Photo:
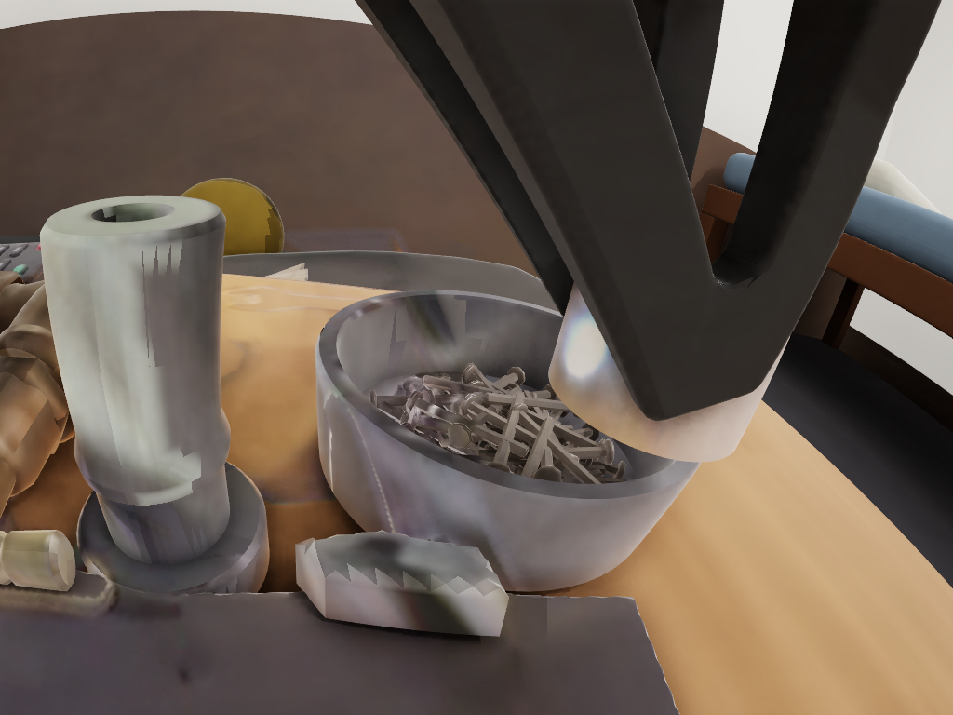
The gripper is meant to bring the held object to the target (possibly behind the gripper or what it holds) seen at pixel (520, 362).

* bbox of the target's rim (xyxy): [338, 294, 689, 482]
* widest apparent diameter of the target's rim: 363 px
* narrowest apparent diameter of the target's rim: 165 px
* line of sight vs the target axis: 65°
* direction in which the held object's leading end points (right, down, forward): [-0.20, 0.88, 0.43]
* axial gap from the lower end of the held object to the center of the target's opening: 10.5 mm

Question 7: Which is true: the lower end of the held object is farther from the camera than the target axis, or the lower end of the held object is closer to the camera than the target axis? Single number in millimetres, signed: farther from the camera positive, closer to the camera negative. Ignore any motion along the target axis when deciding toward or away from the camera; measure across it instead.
-21.0

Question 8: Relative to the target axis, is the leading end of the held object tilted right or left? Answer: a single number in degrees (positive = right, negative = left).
1
